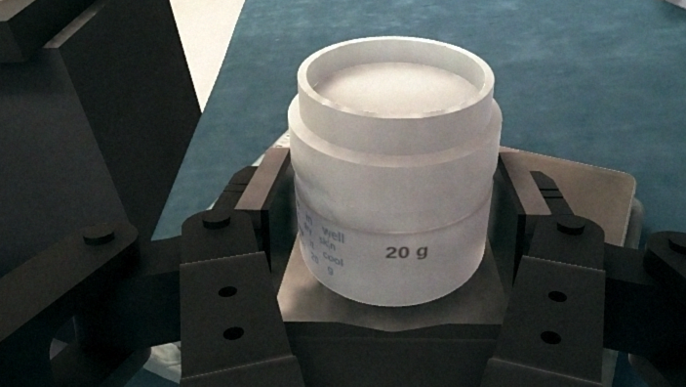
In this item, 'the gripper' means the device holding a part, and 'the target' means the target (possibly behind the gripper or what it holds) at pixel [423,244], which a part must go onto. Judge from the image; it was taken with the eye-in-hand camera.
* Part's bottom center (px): x=392, y=242
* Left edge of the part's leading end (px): x=302, y=243
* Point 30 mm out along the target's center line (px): x=417, y=157
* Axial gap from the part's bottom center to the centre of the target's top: 6.4 mm
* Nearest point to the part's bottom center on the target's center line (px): x=422, y=226
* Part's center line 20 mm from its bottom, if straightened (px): x=386, y=184
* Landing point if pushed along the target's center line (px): x=394, y=260
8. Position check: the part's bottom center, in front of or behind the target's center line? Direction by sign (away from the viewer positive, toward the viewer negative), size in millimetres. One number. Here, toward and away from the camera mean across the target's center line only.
-5.0
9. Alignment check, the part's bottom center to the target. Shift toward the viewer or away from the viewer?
Away
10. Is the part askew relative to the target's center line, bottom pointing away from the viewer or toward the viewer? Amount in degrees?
5.3 degrees toward
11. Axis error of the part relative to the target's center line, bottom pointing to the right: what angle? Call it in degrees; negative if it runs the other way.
-5.2
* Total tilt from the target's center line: 7.4 degrees
